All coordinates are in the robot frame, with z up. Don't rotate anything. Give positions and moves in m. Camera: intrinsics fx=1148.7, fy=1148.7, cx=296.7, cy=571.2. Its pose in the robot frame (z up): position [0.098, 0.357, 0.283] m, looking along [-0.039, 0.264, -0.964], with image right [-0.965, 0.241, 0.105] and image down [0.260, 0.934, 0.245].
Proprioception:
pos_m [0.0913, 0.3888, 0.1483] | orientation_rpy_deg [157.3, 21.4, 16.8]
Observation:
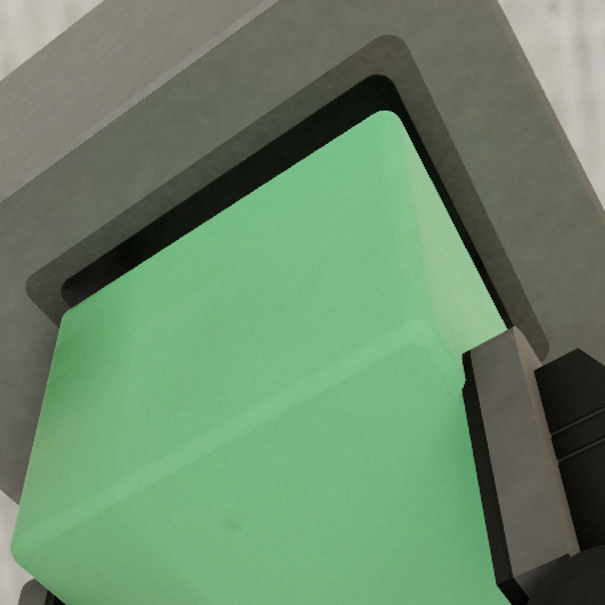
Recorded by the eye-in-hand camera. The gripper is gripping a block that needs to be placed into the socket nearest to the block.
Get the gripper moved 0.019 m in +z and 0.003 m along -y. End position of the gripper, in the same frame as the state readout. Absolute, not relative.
[0.0913, 0.3858, 0.1673]
